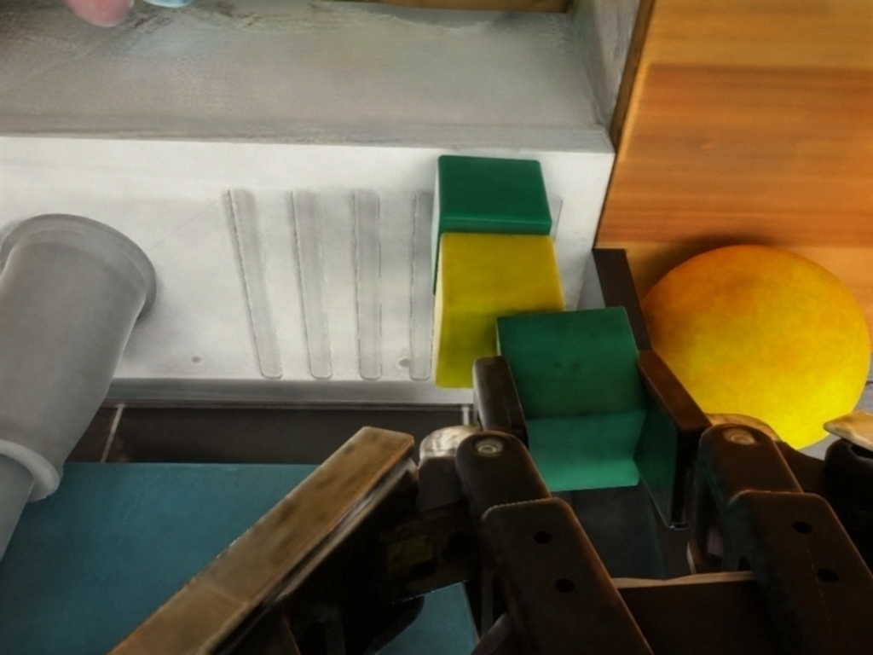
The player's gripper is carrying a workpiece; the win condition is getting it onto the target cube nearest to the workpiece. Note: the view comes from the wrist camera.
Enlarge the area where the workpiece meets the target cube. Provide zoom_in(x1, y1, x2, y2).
zoom_in(350, 140, 800, 590)
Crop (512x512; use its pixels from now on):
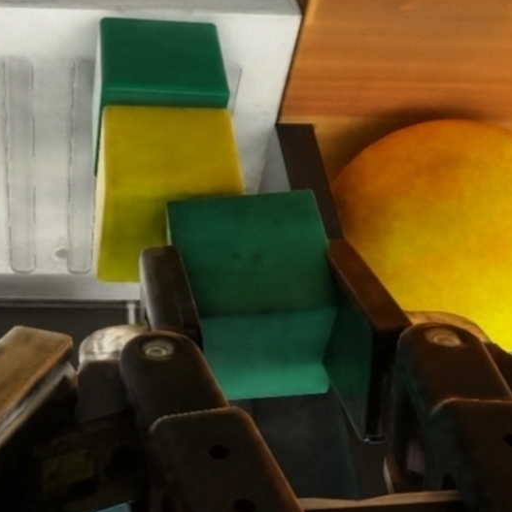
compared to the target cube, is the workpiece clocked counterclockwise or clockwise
counterclockwise
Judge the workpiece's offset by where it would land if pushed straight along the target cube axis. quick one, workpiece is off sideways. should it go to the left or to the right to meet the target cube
to the left
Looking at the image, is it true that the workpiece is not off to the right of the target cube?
No
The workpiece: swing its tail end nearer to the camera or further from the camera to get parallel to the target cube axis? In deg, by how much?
0 degrees
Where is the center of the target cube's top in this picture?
(167, 244)
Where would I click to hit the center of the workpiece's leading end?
(236, 241)
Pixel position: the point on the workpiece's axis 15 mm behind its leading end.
(247, 298)
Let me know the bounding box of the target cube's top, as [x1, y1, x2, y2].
[97, 194, 246, 287]
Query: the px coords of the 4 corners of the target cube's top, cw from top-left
(105, 194), (246, 198), (223, 287), (97, 285)
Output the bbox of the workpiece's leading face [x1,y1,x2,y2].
[165, 187, 312, 289]
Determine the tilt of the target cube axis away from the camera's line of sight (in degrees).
49
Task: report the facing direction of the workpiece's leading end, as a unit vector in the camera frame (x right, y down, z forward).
[-0.04, -0.73, 0.68]
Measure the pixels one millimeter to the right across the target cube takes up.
4.6
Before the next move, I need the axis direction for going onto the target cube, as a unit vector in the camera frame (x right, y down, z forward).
[-0.02, -0.73, 0.68]
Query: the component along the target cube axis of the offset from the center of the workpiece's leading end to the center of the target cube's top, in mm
2.6
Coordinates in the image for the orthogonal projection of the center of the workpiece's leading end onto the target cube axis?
(168, 253)
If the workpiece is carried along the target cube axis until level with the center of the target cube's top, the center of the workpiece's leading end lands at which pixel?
(234, 232)
